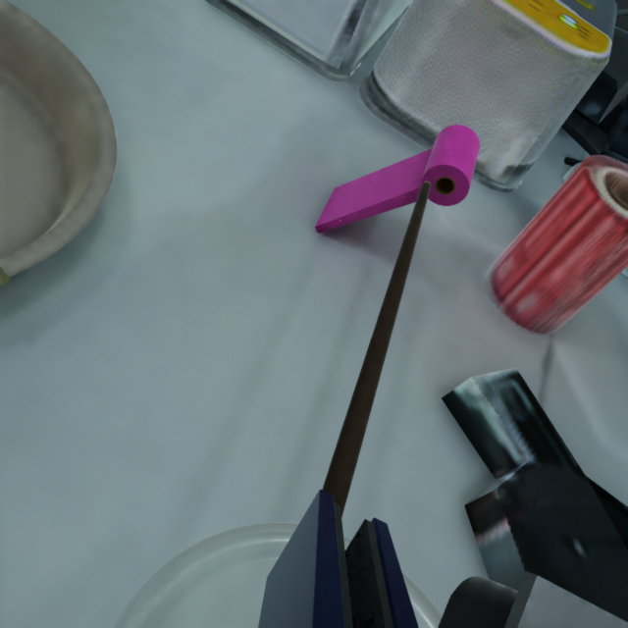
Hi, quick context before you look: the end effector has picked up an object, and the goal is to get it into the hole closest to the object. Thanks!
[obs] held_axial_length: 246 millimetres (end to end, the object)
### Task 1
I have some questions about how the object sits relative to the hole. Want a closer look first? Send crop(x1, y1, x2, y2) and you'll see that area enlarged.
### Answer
crop(380, 130, 480, 230)
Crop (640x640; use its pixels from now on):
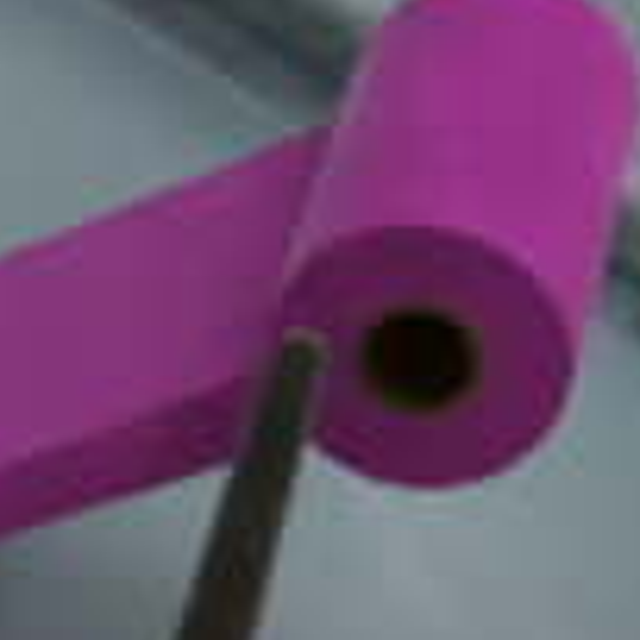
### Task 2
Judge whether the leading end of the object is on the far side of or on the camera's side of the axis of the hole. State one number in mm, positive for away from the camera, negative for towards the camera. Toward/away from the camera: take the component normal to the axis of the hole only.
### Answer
-5
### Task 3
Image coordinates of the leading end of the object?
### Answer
[300, 350]
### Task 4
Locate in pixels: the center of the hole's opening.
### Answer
[417, 360]
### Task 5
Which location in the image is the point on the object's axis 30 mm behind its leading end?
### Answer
[228, 593]
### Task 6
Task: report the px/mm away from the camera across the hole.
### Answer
12.5
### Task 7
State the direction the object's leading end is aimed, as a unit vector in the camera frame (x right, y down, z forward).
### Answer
[0.26, -0.64, 0.72]
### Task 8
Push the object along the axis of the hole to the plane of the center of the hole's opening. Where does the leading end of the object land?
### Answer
[328, 267]
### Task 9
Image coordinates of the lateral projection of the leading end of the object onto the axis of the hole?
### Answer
[392, 444]
